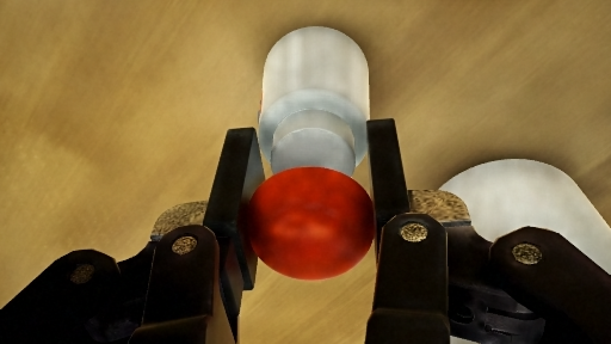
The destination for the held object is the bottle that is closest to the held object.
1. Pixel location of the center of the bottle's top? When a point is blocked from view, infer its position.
(312, 165)

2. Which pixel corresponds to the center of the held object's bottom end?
(311, 215)

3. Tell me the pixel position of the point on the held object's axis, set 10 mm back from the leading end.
(309, 246)

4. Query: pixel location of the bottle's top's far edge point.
(311, 198)

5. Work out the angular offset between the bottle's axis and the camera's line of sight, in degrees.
36°

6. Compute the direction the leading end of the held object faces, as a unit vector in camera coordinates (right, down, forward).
[0.04, -0.62, 0.79]

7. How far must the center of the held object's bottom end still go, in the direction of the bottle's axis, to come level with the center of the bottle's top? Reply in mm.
16.4 mm

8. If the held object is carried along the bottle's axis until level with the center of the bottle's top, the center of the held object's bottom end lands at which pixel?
(312, 173)

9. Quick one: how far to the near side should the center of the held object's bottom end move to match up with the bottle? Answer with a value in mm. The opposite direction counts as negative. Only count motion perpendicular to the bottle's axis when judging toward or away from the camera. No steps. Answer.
2.4

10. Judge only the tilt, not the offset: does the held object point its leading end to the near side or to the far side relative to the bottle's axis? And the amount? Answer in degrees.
near side, 1°
